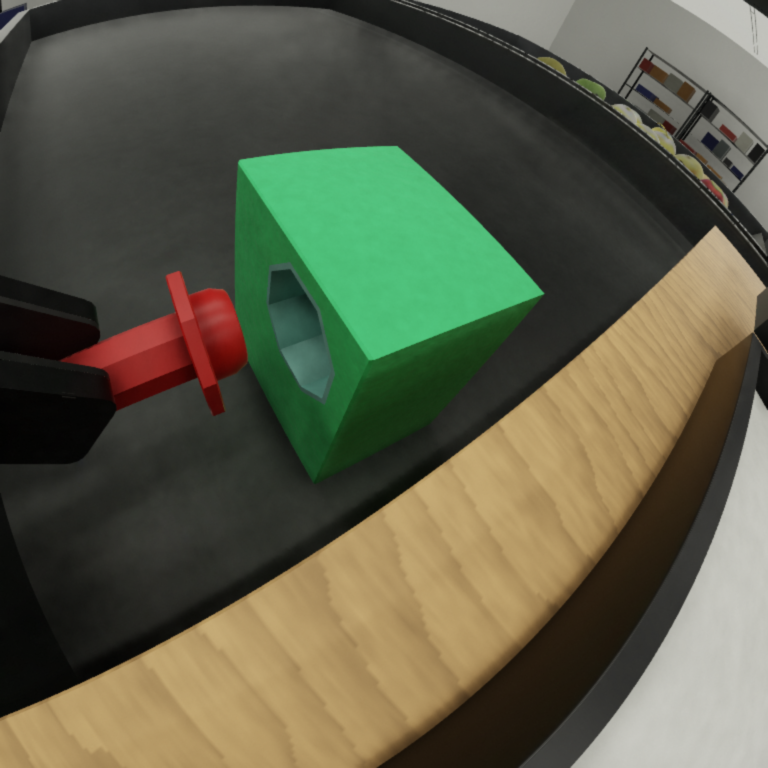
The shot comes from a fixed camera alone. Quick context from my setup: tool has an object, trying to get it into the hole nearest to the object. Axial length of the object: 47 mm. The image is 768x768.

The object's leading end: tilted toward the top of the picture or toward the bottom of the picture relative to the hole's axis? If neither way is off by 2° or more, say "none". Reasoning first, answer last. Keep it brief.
Leading end at [235, 326]
20 mm back along its center line: [142, 361]
If it were straight, that would be at [141, 360]
The difference has a component of 0.6 px toward the bottom of the picture
At about 5.17 px/mm, that's 0.6 / 5.17 = 0.1 mm
Its tail end leans asin(0.1 / 20) = 0° that way
Final answer: none

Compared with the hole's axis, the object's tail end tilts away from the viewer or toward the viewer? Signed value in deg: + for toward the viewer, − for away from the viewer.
-4

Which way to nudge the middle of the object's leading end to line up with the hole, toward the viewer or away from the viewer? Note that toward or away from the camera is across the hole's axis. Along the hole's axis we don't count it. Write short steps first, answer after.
Leading end at [235, 326], hole at [295, 333]
Gap along the axis ≈ 14.2 mm
Pushed straight in, it lands at [297, 306]
Its miss has a component of 10.2 px toward the viewer
Scale that way ≈ 1.55 px/mm
Offset = 10.2 / 1.55 = 6.6 mm
Final answer: Away

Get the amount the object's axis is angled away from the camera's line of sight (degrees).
83°

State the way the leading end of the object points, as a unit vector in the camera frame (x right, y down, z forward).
[0.84, -0.36, 0.42]

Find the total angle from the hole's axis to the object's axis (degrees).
4°
